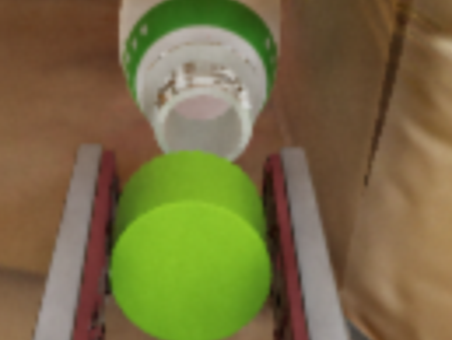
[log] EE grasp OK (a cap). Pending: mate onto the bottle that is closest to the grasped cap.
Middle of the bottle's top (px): [203, 129]
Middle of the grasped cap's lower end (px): [190, 218]
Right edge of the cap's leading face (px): [264, 217]
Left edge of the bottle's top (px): [154, 130]
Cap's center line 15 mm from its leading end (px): [190, 270]
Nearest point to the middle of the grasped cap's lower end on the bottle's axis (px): [206, 205]
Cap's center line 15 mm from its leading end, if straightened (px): [190, 279]
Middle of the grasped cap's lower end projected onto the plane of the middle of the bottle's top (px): [189, 140]

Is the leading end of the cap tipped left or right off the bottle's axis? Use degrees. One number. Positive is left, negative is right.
0.2

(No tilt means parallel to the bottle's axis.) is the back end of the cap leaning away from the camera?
no

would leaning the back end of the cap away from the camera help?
yes

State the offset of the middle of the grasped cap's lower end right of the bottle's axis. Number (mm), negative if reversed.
-3.4

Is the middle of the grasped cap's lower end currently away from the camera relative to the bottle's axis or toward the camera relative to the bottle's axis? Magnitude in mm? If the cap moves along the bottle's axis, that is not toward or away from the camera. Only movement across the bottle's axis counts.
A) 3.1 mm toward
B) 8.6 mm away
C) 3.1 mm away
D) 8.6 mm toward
C
